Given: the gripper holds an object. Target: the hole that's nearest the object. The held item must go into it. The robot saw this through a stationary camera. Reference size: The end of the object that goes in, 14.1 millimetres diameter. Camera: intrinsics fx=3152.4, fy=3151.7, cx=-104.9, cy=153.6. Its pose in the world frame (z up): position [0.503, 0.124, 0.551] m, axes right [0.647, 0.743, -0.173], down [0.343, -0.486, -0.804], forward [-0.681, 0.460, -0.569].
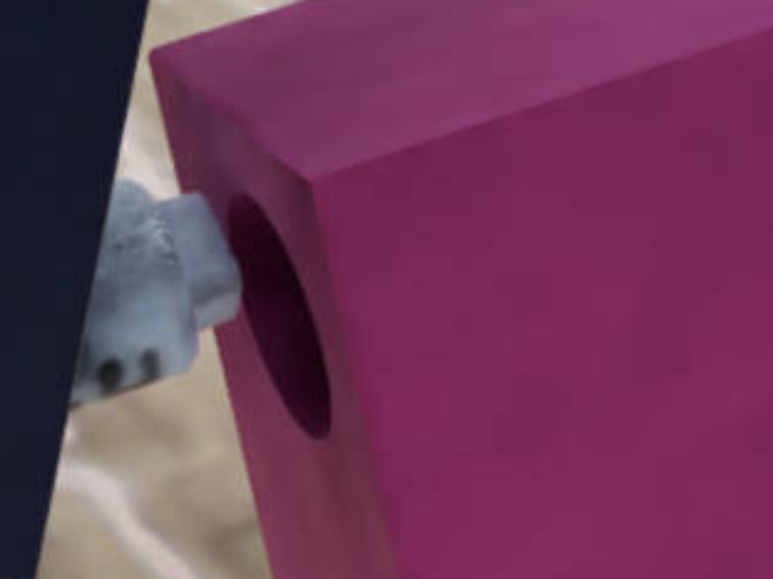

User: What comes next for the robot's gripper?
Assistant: Shift the object 5 mm toward the bottom of the picture and 3 mm nearer to the camera. Then guide it straight in.
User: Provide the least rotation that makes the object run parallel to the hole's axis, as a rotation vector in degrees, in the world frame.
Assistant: [0, 0, 1]
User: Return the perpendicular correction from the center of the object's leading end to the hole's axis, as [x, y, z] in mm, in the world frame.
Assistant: [5.2, -2.3, -2.0]
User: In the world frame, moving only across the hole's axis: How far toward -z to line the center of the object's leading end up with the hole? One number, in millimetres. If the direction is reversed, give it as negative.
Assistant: 2
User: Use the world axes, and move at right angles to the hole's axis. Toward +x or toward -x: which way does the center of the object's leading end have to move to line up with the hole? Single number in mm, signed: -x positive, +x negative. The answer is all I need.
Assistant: -5
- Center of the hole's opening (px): (278, 315)
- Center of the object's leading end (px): (222, 252)
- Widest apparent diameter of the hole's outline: 263 px
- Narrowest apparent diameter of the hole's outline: 62 px
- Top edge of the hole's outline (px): (235, 190)
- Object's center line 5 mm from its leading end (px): (152, 275)
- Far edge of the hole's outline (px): (249, 323)
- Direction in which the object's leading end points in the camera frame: [0.95, -0.30, 0.13]
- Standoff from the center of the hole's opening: 1 mm
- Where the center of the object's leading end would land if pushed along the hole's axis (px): (242, 245)
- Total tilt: 1°
